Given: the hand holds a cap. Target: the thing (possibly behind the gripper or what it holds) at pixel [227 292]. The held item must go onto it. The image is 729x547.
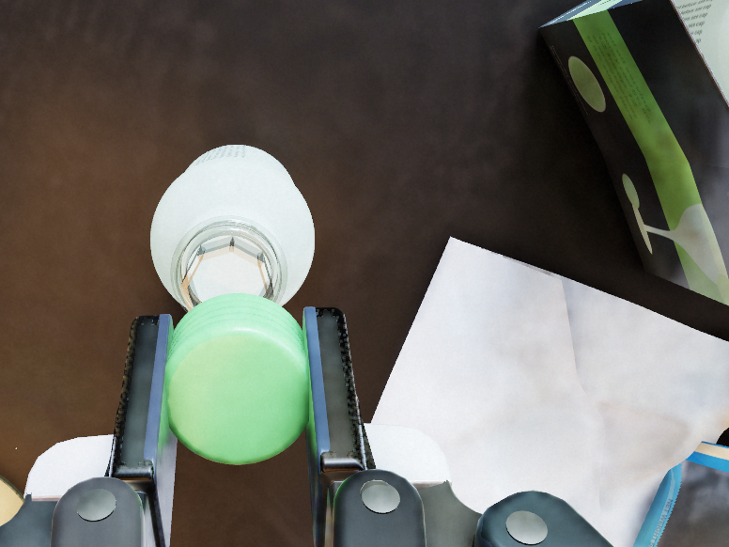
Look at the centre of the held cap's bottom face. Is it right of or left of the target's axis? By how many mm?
Right, 2.8 mm
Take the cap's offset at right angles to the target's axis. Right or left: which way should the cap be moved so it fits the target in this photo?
left
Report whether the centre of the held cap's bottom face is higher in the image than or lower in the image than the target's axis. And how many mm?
Lower, 4.6 mm
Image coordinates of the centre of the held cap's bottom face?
(238, 357)
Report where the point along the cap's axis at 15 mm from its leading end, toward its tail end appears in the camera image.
(237, 392)
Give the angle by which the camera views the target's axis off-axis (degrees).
13°
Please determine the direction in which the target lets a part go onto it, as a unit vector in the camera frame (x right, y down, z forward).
[-0.01, -0.24, 0.97]
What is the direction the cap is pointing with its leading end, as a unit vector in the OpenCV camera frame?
[-0.01, -0.33, 0.94]
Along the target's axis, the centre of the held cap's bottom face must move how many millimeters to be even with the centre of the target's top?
Can't tell exactly when looking along the axis: about 25 to 45 mm. A side view would settle it.
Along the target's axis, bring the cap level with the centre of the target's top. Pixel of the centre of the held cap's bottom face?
(240, 312)
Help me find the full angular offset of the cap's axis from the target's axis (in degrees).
6°
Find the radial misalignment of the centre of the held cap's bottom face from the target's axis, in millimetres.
5.4 mm
